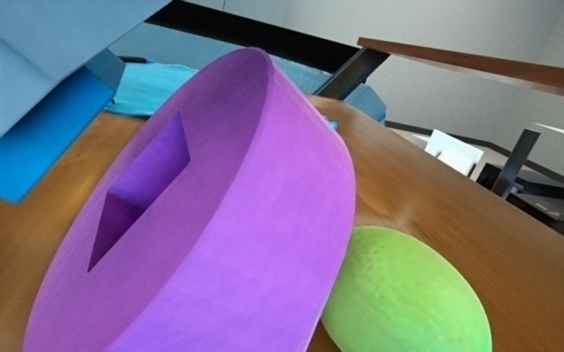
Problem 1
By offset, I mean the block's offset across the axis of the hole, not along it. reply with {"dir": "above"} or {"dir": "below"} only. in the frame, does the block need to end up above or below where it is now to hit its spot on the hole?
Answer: {"dir": "below"}
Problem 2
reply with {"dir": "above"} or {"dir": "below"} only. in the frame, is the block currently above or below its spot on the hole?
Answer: {"dir": "above"}
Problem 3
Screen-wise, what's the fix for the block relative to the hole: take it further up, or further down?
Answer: Take it further down on the screen.
